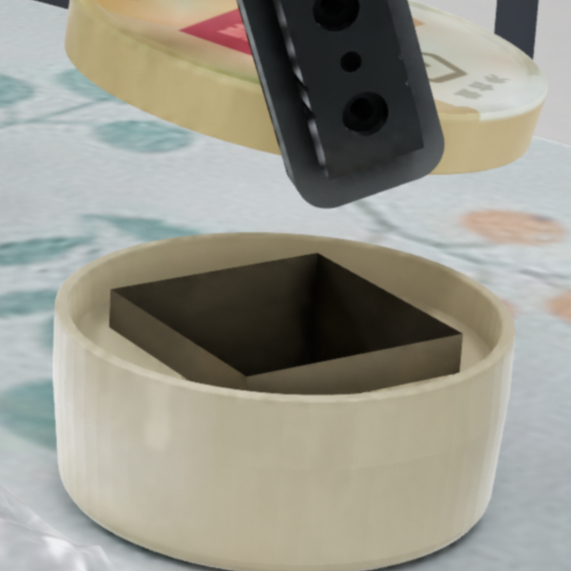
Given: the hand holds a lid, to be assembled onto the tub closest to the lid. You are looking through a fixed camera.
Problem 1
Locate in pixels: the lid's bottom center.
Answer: [296, 89]
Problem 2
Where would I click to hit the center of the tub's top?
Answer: [284, 309]
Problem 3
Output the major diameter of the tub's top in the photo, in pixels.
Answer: 454 px
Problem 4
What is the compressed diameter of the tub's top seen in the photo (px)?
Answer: 164 px
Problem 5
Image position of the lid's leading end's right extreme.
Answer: [530, 138]
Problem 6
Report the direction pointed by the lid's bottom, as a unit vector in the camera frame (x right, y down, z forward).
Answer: [-0.19, 0.92, 0.34]
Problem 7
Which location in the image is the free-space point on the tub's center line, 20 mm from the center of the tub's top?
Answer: [291, 181]
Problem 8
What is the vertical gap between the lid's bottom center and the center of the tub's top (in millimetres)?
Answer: 25 mm
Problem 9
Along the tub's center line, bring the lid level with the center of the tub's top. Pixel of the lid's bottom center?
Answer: [287, 237]
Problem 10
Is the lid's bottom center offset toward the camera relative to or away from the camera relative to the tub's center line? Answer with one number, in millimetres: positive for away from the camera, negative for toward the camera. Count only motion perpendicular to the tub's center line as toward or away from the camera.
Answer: +32
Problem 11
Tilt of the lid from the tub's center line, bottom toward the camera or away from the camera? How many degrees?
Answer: Toward, 1°
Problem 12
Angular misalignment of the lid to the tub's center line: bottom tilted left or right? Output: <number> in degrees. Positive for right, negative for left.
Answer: -9
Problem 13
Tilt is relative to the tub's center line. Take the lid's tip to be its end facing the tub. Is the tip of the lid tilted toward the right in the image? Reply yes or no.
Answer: no
